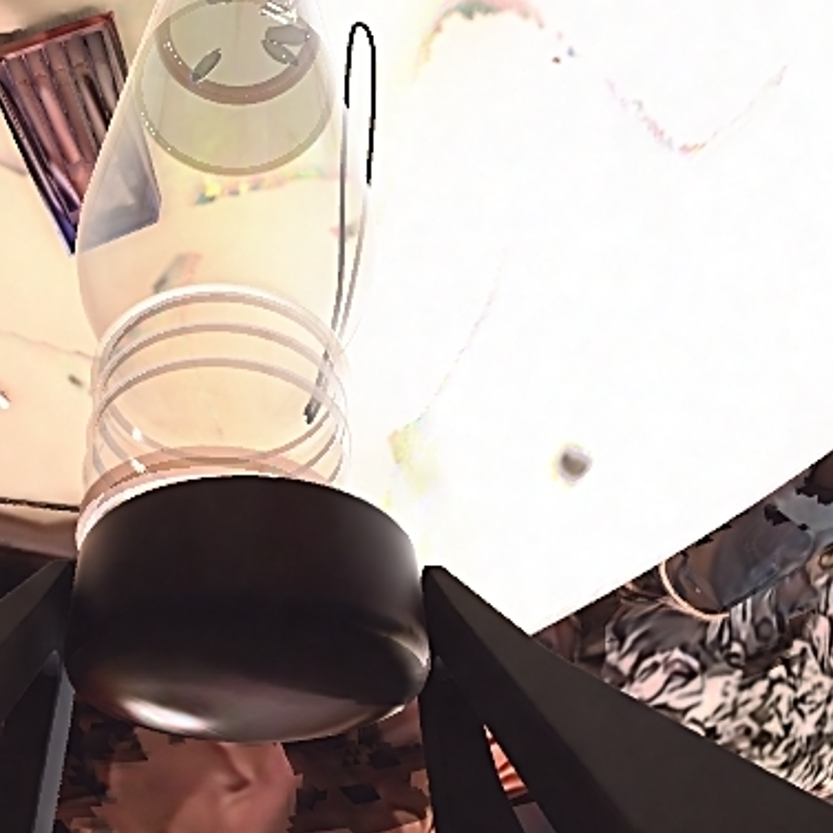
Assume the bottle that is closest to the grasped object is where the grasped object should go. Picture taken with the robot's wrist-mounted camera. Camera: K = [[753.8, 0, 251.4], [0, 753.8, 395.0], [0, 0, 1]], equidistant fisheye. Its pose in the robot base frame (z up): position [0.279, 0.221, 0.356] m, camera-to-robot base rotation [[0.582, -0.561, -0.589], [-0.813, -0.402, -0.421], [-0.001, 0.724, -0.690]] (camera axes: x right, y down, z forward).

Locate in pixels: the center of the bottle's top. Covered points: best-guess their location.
[214, 555]

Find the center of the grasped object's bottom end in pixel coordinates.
[248, 575]

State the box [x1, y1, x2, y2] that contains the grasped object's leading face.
[80, 472, 417, 644]

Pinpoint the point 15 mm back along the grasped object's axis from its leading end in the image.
[246, 661]

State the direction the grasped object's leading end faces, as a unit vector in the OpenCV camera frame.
[0.01, -0.73, 0.69]

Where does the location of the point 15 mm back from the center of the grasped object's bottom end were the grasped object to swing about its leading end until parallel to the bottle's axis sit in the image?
[247, 661]

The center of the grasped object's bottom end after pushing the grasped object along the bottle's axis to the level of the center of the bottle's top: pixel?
[248, 547]

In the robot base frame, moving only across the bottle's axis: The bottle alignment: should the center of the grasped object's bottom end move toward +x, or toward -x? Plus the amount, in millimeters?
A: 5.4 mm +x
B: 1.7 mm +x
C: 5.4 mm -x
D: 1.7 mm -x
C

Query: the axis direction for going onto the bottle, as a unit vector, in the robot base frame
[0.00, 0.00, -1.00]

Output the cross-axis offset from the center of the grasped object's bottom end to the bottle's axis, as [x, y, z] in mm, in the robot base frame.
[-5.4, 3.0, 0.0]

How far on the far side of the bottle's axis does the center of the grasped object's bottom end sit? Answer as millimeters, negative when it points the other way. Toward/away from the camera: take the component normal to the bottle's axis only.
-2.8

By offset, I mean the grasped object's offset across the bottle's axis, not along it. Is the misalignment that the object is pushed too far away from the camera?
No

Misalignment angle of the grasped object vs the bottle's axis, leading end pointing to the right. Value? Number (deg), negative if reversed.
1

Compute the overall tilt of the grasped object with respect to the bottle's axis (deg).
1
